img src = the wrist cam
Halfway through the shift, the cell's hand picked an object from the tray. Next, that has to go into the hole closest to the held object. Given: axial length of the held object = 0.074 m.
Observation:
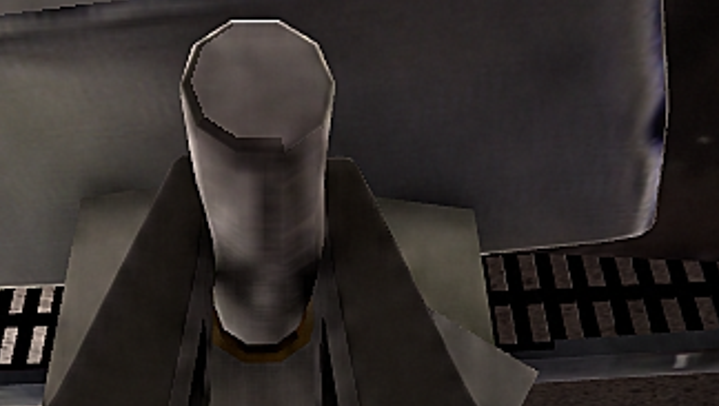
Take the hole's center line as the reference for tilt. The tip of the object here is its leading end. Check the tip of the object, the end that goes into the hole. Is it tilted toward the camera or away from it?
Away from it

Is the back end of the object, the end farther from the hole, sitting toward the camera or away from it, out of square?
Toward the camera
